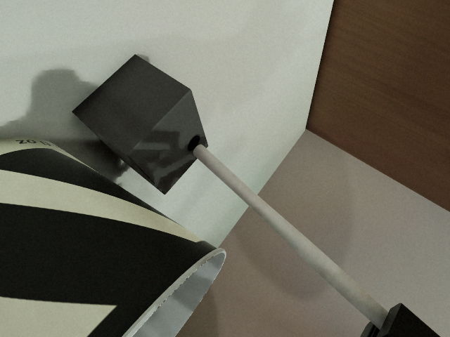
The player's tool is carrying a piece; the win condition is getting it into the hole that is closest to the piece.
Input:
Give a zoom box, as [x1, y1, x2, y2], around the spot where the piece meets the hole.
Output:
[160, 90, 260, 190]
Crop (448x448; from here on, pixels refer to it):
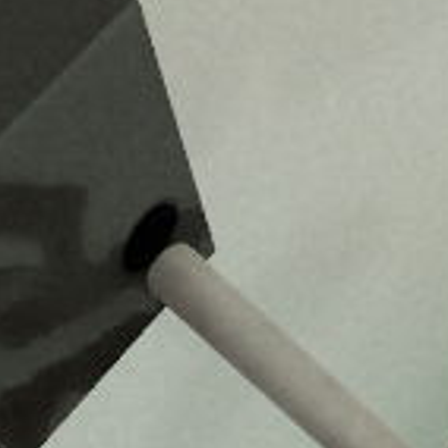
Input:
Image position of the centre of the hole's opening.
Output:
(149, 238)
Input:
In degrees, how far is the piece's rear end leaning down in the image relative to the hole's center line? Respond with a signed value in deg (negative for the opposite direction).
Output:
6
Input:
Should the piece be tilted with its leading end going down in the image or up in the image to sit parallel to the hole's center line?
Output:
Down
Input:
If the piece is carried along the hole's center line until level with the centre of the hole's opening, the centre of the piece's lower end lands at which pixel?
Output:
(140, 247)
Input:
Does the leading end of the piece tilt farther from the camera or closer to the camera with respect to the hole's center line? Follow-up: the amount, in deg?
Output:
Farther, 7°
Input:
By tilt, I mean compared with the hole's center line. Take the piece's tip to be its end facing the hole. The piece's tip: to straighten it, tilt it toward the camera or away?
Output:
Toward, by 7°.
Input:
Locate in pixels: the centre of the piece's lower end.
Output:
(169, 268)
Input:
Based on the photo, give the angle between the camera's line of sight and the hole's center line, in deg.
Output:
64°
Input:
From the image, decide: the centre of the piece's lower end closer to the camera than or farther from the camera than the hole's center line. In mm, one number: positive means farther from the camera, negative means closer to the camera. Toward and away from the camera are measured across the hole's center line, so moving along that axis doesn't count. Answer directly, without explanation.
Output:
-0.6
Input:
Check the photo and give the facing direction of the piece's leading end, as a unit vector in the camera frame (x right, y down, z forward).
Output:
[-0.67, -0.61, 0.42]
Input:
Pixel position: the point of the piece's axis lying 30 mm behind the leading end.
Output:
(331, 416)
